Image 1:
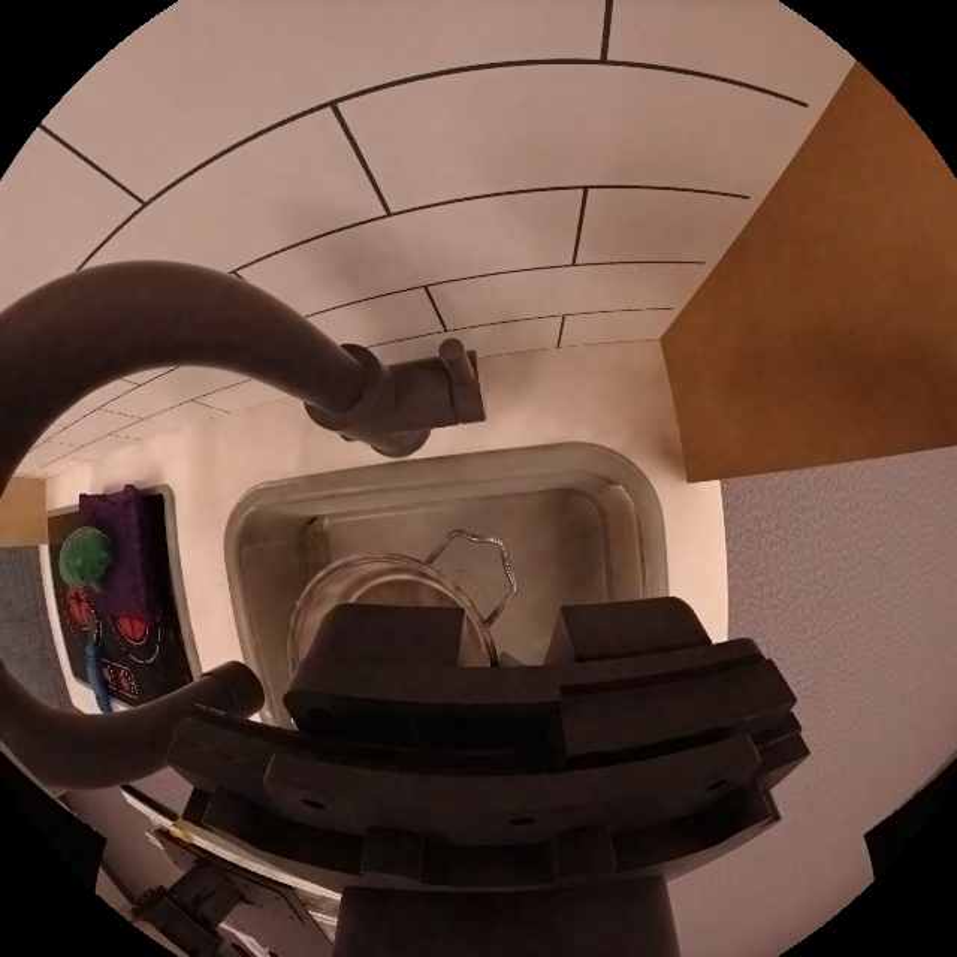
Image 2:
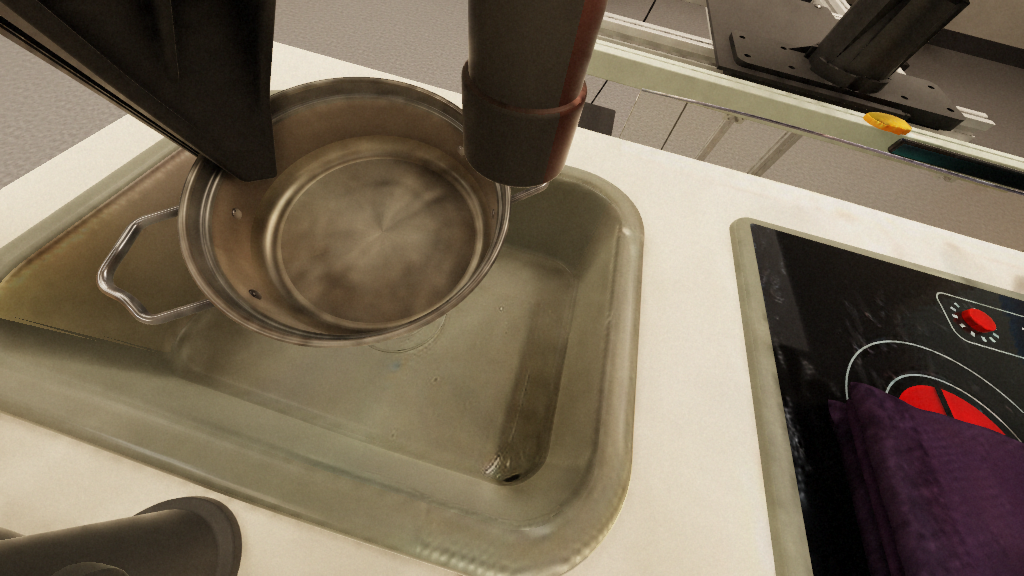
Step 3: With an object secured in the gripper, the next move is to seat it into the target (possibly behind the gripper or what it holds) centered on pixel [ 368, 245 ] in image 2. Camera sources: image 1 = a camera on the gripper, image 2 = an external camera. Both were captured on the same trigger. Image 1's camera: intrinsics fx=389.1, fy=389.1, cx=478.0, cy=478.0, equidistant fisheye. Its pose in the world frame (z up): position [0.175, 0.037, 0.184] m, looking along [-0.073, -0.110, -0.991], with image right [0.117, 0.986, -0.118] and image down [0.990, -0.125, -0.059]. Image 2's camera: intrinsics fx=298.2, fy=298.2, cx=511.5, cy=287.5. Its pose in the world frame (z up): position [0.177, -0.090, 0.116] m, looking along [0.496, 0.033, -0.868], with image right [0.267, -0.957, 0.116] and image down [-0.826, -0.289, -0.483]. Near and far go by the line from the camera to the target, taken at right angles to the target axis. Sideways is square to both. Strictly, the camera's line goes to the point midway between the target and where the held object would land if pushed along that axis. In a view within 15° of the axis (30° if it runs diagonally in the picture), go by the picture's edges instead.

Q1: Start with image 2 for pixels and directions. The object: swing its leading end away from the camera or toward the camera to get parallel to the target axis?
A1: toward

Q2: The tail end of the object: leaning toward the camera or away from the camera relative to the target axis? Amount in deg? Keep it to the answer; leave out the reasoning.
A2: toward, 9°

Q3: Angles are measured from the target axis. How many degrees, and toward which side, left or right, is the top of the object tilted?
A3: 4 degrees, left
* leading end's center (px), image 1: [406, 656]
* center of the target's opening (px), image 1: [423, 644]
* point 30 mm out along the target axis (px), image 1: [405, 668]
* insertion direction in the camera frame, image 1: [0.12, 0.06, 0.99]
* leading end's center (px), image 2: [383, 233]
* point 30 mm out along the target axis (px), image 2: [342, 193]
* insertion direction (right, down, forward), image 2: [-0.12, 0.48, 0.87]
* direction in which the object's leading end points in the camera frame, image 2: [-0.14, 0.32, 0.94]
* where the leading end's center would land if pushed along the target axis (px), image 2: [387, 244]
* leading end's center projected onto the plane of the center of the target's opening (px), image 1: [410, 651]

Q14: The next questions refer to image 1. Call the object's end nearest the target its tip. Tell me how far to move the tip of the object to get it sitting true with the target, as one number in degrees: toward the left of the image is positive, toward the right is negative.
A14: 5°

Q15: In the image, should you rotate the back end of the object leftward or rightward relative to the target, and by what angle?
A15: Rightward, 5°
